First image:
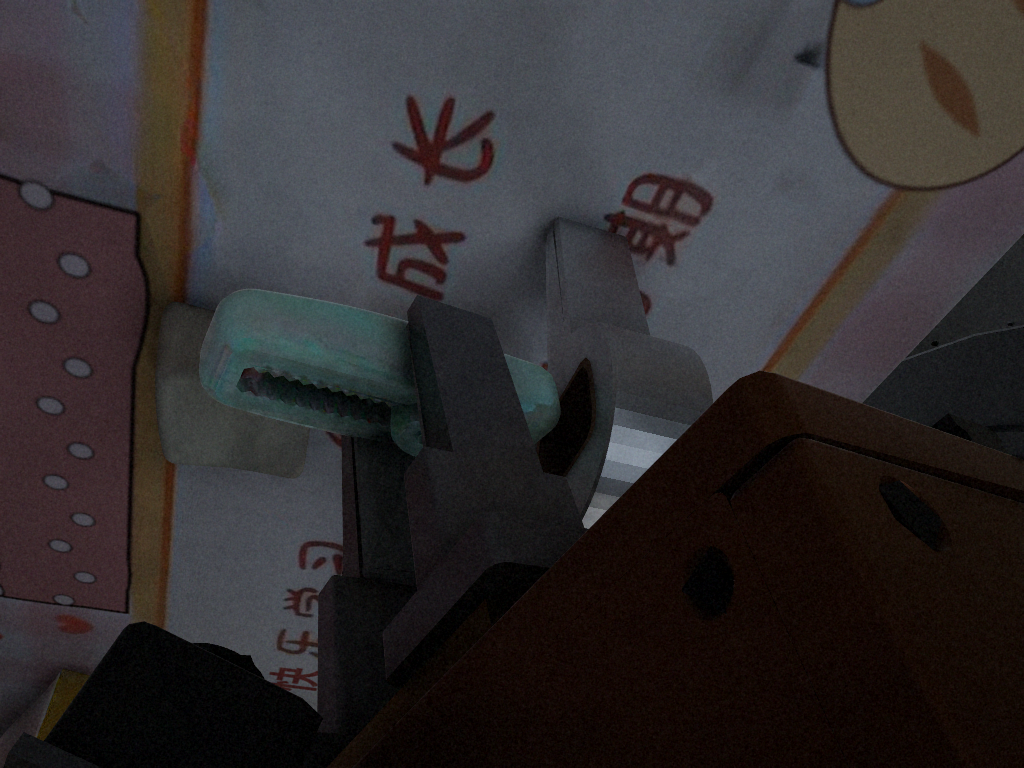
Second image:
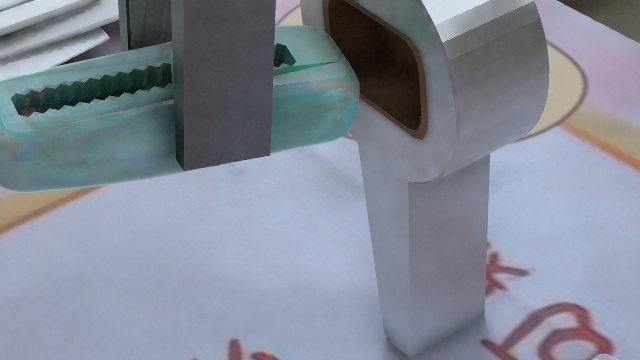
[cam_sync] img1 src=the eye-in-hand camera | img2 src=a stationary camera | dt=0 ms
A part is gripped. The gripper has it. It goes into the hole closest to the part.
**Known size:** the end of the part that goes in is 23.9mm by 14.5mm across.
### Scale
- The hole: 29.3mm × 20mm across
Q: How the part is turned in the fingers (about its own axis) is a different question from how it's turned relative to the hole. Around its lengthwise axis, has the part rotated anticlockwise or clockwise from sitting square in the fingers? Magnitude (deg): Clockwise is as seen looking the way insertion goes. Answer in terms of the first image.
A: 11° clockwise

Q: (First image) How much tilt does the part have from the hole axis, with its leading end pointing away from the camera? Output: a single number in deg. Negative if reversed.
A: 13

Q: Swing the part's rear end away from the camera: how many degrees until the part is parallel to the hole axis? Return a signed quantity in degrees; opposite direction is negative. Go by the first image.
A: 13

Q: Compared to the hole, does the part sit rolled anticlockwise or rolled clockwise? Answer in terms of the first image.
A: Clockwise

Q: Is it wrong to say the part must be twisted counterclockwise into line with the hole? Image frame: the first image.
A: No

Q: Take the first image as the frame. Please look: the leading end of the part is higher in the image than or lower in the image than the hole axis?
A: Higher

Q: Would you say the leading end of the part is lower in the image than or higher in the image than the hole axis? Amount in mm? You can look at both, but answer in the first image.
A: 2.1 mm higher

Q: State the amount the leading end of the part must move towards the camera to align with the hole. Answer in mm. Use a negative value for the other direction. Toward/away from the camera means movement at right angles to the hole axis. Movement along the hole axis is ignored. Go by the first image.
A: -0.3
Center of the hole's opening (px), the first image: x=563, y=434
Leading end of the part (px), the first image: x=541, y=419
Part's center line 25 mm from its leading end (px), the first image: x=437, y=394
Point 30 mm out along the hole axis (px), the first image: x=429, y=403
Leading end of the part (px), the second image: x=345, y=75
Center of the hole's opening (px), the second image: x=373, y=62
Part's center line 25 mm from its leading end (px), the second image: x=222, y=97
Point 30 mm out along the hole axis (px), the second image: x=240, y=122
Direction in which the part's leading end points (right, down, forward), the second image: [0.91, -0.19, 0.37]
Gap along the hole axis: 5.5 mm
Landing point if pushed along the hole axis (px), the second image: x=368, y=64
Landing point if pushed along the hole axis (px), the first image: x=565, y=425

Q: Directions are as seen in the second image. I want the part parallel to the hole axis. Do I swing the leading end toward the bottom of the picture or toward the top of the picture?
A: Up
